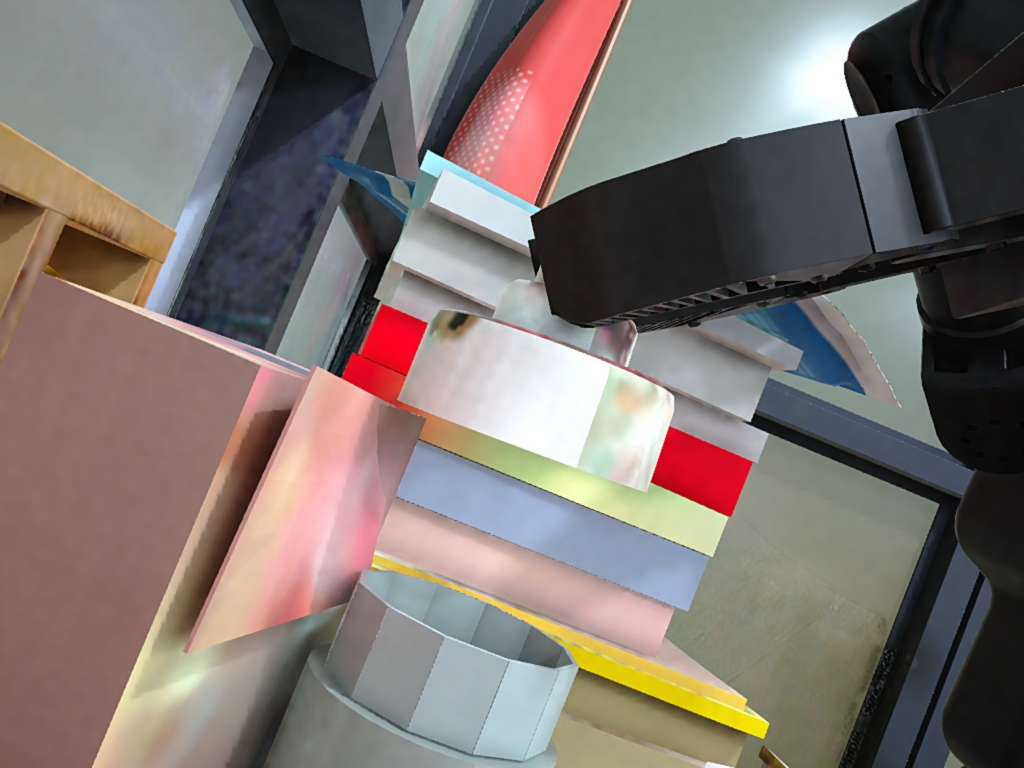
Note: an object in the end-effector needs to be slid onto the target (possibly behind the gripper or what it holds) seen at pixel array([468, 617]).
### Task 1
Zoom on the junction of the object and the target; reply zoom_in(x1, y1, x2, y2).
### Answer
zoom_in(90, 148, 710, 768)
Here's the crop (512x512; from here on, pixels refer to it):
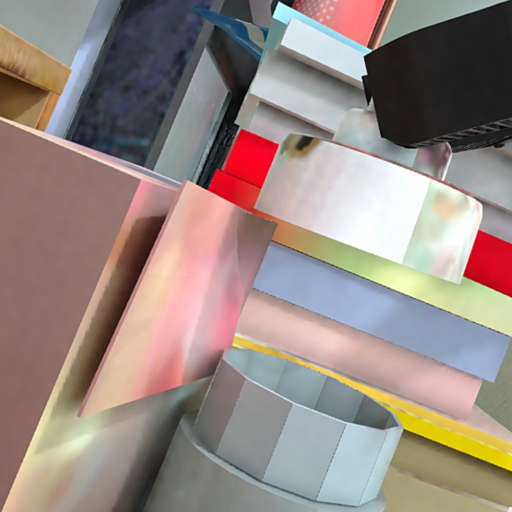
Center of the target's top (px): (312, 387)
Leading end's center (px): (356, 245)
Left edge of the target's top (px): (223, 350)
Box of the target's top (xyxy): [222, 348, 402, 432]
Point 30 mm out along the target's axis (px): (352, 287)
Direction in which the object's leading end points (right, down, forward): [-0.35, 0.94, -0.04]
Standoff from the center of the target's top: 41.4 mm
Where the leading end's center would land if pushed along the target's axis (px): (300, 382)
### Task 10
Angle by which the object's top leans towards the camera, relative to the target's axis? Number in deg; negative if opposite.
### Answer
0
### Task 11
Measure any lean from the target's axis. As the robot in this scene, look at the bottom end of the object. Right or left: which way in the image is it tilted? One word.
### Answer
right
